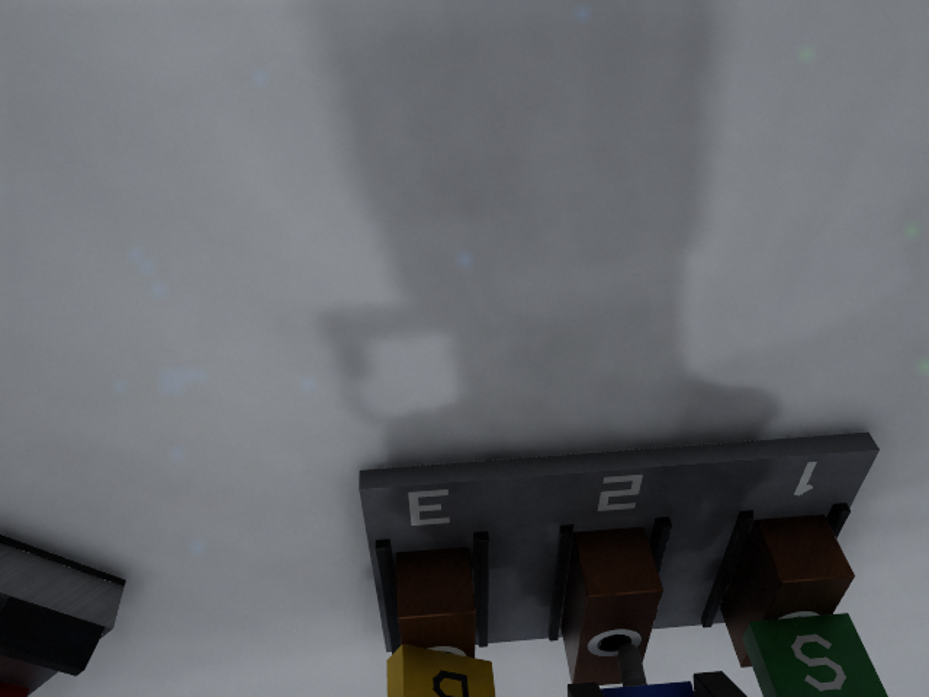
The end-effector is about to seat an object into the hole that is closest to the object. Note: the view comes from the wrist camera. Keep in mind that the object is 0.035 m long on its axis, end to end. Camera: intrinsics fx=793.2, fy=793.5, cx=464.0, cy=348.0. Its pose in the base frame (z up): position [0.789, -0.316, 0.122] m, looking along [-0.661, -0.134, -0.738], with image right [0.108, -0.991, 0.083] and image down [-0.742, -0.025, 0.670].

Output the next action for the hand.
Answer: Swing the object's rear end 8 degrees nearer to the camera, pivoting on its leading end. Move the object 2.8 mm to the left and 1.8 mm nearer to the camera. Then slide it straight in.

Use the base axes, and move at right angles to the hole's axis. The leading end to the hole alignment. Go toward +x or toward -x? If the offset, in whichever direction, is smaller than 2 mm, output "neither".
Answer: neither

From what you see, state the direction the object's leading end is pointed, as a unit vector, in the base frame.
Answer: [0.13, 0.01, -0.99]

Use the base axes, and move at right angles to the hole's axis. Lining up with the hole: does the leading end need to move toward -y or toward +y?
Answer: +y

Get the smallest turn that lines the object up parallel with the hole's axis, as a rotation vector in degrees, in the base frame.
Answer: [-1, 8, 0]

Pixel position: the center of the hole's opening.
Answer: (614, 643)

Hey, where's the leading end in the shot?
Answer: (626, 646)

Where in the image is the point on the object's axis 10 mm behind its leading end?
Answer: (635, 686)

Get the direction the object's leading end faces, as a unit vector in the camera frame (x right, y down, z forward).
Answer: [-0.08, -0.76, 0.64]

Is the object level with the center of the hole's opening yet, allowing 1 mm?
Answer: Yes

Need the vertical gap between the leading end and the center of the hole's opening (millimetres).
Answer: 0.6 mm

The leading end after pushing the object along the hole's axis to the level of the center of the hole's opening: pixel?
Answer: (626, 644)

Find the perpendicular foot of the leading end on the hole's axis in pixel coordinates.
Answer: (615, 645)

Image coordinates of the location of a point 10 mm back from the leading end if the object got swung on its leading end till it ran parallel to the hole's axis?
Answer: (636, 684)
